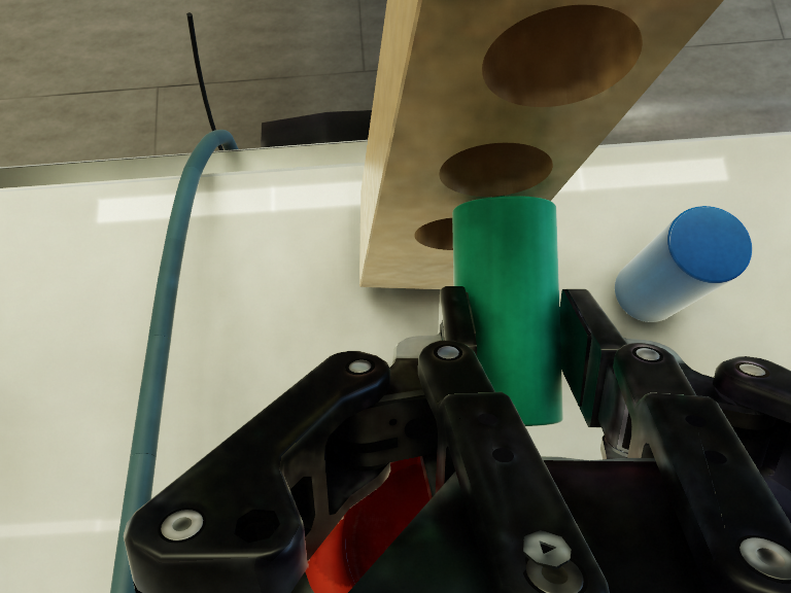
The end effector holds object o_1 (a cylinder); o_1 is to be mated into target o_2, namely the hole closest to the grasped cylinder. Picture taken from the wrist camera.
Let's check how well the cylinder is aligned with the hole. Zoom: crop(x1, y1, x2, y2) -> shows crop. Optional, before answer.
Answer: crop(330, 120, 670, 460)
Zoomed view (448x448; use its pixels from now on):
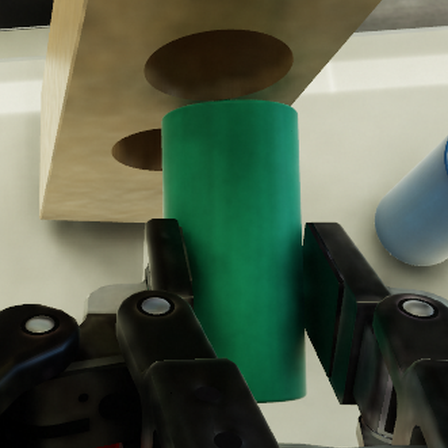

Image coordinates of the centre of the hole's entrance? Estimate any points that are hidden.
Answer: (217, 68)

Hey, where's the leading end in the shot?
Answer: (228, 116)

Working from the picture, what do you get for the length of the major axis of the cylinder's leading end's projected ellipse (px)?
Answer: 137 px

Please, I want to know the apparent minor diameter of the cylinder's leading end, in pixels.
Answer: 32 px

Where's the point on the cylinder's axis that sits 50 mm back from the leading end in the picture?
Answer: (234, 344)

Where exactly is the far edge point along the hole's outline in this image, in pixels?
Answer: (219, 99)

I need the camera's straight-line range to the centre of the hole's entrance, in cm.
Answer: 16.9 cm

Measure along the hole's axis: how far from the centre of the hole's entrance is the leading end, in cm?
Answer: 0.6 cm

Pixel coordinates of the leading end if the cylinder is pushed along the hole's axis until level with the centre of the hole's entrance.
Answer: (227, 91)

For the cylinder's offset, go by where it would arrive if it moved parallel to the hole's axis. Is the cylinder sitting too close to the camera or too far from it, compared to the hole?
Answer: Too far

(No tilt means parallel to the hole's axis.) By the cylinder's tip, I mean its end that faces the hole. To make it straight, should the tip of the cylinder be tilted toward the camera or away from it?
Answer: The tip should be tilted 11° away from the camera.

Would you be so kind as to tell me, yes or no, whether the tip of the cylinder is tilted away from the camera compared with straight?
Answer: No

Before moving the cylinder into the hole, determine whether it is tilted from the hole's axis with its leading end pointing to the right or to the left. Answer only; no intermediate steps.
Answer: right

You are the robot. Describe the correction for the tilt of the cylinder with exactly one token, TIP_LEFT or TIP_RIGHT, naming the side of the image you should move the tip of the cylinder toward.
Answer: TIP_LEFT
